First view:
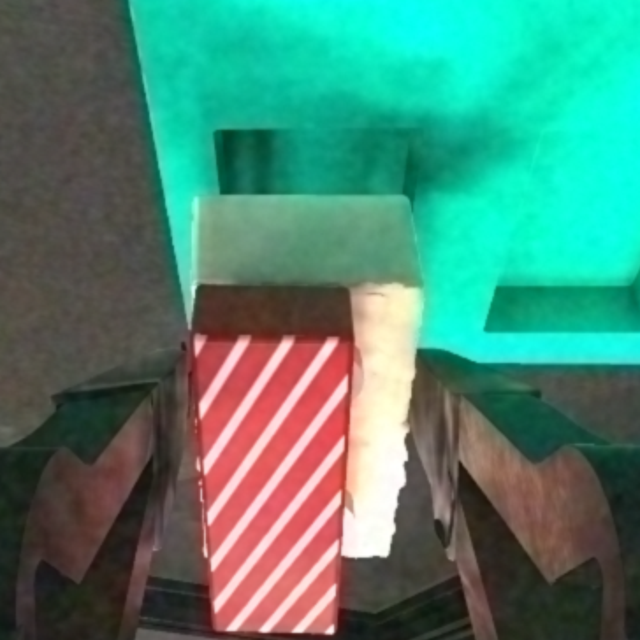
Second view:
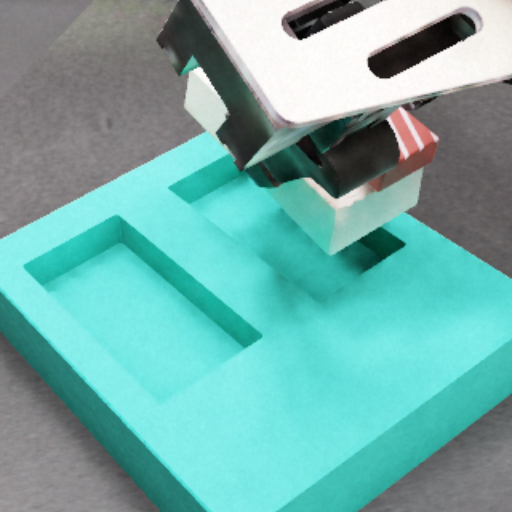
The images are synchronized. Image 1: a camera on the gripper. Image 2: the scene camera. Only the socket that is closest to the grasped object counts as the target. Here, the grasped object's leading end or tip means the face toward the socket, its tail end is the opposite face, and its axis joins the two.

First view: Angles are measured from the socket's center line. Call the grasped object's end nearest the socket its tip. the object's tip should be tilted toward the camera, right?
yes

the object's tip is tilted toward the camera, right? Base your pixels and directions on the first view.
no

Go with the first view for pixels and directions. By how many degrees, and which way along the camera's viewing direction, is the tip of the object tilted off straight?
13.2° away from the camera

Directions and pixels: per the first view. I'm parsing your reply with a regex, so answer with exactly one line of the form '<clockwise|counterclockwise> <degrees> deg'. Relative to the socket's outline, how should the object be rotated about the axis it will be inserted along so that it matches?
counterclockwise 1.8 deg

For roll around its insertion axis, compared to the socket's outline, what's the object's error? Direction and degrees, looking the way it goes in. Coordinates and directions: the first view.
Clockwise 1.8°

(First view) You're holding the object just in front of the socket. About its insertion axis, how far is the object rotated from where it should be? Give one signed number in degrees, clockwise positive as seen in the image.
+1.8°

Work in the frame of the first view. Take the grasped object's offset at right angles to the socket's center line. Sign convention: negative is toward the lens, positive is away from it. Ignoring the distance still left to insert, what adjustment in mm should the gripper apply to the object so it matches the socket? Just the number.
3.3

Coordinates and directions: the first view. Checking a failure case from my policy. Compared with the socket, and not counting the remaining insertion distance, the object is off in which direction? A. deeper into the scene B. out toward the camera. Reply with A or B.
B

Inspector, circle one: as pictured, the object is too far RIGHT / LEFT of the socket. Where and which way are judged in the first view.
Left
